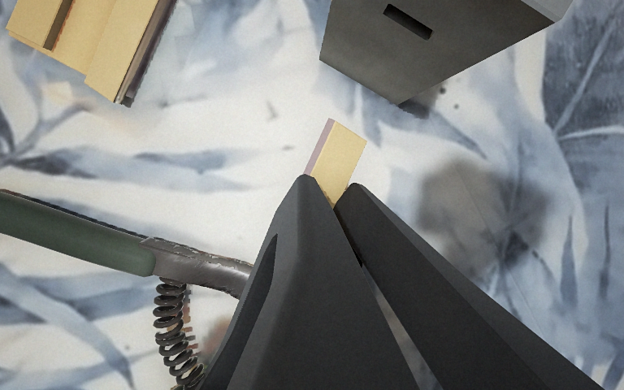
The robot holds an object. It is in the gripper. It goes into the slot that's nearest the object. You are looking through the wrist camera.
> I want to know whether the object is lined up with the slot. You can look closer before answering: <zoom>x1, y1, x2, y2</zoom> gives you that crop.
<zoom>240, 0, 500, 260</zoom>
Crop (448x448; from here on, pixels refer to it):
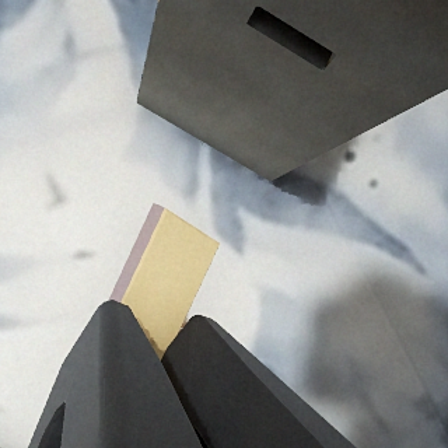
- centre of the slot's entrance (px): (291, 39)
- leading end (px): (190, 219)
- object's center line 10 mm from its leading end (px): (158, 288)
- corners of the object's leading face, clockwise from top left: (153, 202), (166, 207), (226, 237), (211, 230)
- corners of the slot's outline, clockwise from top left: (256, 4), (339, 56), (322, 70), (245, 23)
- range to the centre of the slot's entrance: 7.5 cm
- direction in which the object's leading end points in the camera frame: [0.41, -0.89, -0.20]
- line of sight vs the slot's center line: 63 degrees
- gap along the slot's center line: 22.9 mm
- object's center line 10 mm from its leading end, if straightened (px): (153, 286)
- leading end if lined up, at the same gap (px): (195, 213)
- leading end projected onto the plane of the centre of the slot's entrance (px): (276, 62)
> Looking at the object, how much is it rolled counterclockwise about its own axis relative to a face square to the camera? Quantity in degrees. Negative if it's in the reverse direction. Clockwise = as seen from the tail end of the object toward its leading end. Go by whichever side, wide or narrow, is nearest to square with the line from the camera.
-30
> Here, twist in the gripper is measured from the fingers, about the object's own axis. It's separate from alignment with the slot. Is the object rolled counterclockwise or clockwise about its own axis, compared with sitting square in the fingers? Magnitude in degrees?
9 degrees clockwise
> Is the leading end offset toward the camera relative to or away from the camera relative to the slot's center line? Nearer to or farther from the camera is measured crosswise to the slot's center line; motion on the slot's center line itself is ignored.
away
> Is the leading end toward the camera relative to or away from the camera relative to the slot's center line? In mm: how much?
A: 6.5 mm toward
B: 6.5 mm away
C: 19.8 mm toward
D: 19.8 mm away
B
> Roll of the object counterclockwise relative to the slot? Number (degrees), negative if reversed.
-24
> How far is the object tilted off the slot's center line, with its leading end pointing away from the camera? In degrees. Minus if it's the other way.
-7
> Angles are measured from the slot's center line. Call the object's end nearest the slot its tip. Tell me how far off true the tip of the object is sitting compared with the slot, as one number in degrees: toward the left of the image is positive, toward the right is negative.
4°
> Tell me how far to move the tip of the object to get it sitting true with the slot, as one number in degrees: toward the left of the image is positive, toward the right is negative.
-4°
